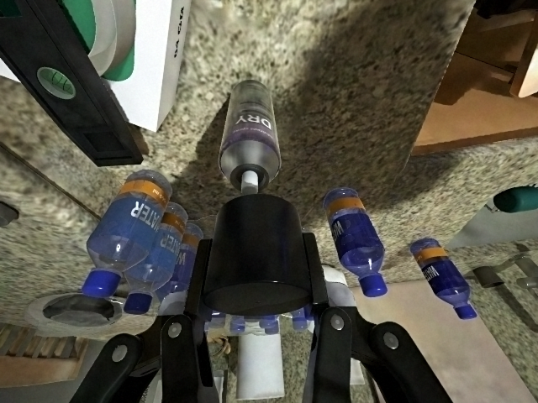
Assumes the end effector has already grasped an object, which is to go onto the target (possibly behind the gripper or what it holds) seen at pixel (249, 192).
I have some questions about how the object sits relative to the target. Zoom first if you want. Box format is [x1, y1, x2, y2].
[200, 170, 330, 300]
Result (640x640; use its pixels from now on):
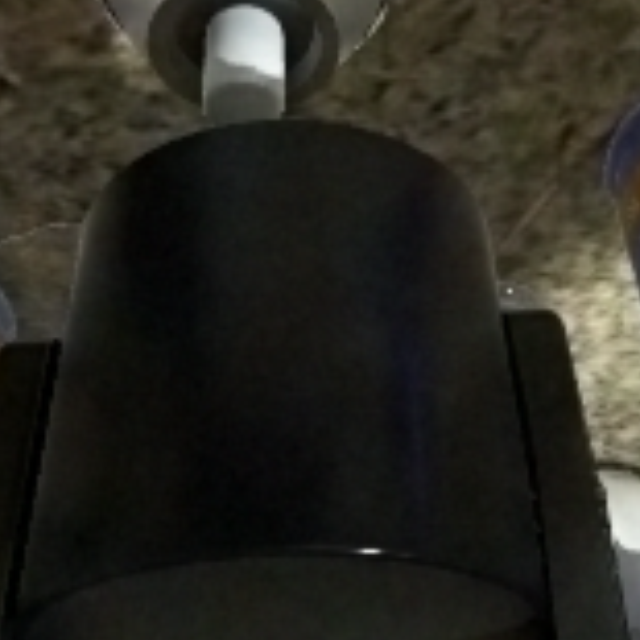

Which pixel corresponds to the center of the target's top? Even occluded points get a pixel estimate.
[243, 111]

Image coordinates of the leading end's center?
[287, 259]

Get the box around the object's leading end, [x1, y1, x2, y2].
[81, 118, 489, 363]

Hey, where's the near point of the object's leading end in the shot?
[291, 117]

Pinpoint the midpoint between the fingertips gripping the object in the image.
[288, 346]

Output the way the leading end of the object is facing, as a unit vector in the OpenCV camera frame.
[-0.04, -0.74, 0.67]

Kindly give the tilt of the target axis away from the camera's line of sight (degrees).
45°

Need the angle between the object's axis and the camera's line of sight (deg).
54°

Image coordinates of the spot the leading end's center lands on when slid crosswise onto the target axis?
[240, 264]

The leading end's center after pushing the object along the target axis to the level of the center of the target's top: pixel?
[284, 107]

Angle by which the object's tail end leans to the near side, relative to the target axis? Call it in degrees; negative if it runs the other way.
0
